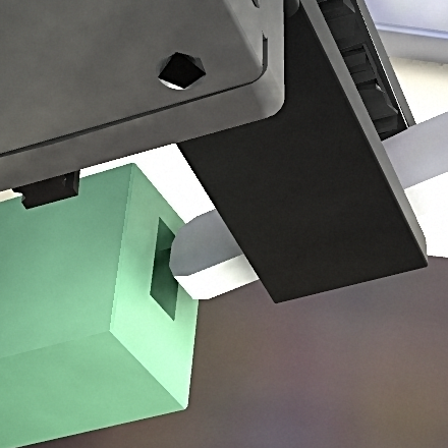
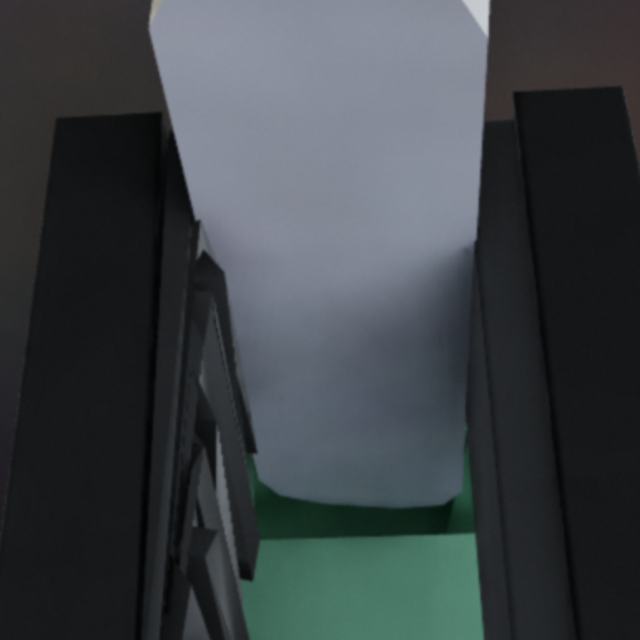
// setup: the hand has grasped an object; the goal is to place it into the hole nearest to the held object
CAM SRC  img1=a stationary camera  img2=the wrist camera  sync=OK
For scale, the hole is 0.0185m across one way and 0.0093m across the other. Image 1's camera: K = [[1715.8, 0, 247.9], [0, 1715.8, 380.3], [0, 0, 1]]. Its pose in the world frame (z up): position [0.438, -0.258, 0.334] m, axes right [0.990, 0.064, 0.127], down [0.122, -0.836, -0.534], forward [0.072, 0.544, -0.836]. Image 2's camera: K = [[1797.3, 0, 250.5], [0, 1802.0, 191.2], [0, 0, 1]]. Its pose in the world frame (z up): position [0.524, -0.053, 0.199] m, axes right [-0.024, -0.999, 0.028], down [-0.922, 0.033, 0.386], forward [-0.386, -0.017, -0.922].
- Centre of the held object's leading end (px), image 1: x=180, y=266
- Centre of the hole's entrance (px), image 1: x=166, y=268
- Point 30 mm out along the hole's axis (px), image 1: x=309, y=230
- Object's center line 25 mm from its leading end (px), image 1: x=294, y=219
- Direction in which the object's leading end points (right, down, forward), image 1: [-0.85, 0.31, 0.42]
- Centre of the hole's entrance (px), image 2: x=365, y=484
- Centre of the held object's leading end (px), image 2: x=364, y=465
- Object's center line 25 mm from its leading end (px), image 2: x=353, y=345
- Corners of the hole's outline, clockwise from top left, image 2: x=252, y=435, x=470, y=429, x=481, y=533, x=255, y=540
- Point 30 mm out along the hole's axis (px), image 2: x=386, y=309
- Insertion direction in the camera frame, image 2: [0.00, 0.54, 0.84]
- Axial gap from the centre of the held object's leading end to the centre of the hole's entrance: 2.7 mm
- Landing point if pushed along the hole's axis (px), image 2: x=362, y=479
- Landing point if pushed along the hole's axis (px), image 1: x=168, y=269
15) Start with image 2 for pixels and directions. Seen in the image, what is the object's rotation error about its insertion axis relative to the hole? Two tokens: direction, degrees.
clockwise 7
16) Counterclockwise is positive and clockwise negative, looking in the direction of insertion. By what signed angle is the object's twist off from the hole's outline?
-7°
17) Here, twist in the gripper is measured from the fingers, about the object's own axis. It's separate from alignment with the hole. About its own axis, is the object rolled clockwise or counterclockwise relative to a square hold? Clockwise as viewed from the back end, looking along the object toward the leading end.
Clockwise
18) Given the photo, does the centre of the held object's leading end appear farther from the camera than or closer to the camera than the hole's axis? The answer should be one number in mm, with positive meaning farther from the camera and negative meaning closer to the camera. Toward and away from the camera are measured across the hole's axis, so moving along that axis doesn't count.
0.4
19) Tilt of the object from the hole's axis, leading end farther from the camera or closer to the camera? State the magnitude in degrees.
5° farther
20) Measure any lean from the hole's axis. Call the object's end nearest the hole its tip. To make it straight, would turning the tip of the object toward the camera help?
Yes
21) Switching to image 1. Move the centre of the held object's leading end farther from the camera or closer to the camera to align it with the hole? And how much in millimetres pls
0.4 mm closer
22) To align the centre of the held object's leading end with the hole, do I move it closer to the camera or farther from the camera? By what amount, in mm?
0.4 mm closer
